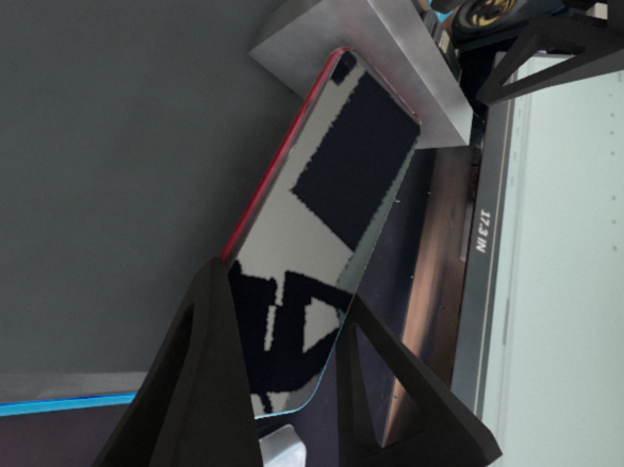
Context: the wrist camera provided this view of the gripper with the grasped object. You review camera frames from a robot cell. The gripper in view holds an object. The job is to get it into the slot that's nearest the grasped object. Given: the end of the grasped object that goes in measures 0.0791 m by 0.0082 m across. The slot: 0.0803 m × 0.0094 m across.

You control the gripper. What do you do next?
Tilt the object's rear end 8.4 degrees right and 7.7 degrees toward the camera, pivoting on its leading end. Shift the object 2.0 mm left and 2.0 mm away from the camera. Then guide it straight in.
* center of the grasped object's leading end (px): (388, 88)
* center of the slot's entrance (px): (384, 87)
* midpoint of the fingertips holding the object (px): (290, 283)
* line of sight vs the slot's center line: 52.7 degrees
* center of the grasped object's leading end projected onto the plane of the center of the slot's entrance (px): (388, 86)
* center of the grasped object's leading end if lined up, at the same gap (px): (384, 89)
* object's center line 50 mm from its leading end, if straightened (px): (366, 171)
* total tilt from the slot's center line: 11.4 degrees
